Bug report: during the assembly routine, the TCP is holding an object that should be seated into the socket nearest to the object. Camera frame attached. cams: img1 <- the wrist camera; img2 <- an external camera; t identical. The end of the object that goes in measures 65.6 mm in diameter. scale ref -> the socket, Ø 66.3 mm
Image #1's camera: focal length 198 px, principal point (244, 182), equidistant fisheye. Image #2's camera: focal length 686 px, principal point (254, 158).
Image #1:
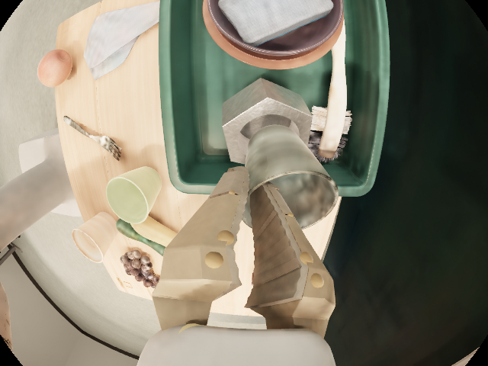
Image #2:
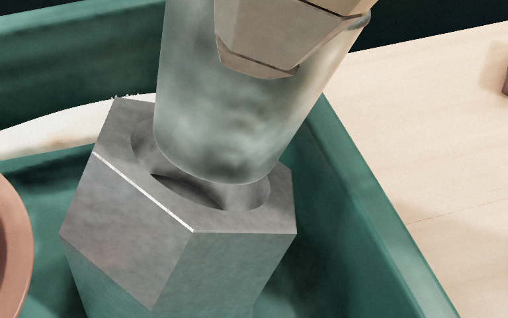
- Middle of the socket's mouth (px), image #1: (269, 140)
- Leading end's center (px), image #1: (273, 146)
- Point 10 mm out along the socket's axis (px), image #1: (270, 146)
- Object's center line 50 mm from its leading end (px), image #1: (283, 180)
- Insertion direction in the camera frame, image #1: [-0.08, -0.81, 0.58]
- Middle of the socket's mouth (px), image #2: (202, 161)
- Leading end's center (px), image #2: (213, 147)
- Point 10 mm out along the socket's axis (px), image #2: (211, 142)
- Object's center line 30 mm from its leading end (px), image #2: (233, 89)
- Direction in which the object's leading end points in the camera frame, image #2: [-0.31, 0.78, 0.53]
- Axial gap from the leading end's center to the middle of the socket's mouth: 5 mm
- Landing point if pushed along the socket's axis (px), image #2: (208, 156)
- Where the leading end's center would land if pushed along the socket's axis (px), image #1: (272, 143)
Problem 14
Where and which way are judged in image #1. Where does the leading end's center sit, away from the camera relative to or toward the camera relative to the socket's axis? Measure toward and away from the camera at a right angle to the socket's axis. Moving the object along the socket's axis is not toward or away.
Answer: Away
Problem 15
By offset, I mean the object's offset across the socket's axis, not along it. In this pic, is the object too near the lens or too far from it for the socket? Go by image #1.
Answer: Too far
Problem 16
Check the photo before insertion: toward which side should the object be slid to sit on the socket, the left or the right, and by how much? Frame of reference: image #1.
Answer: The left, 3 mm
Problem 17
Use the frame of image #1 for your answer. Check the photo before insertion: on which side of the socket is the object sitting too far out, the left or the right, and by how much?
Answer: The right, 3 mm
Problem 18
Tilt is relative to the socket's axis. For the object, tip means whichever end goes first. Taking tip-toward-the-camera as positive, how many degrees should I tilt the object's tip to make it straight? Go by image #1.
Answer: 8 degrees
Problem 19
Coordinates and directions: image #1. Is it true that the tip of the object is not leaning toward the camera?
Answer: Yes
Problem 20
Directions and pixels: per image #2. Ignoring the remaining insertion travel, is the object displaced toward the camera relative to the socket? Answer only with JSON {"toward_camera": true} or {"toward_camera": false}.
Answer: {"toward_camera": false}
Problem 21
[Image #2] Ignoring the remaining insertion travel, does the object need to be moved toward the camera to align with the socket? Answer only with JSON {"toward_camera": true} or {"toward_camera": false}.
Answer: {"toward_camera": true}
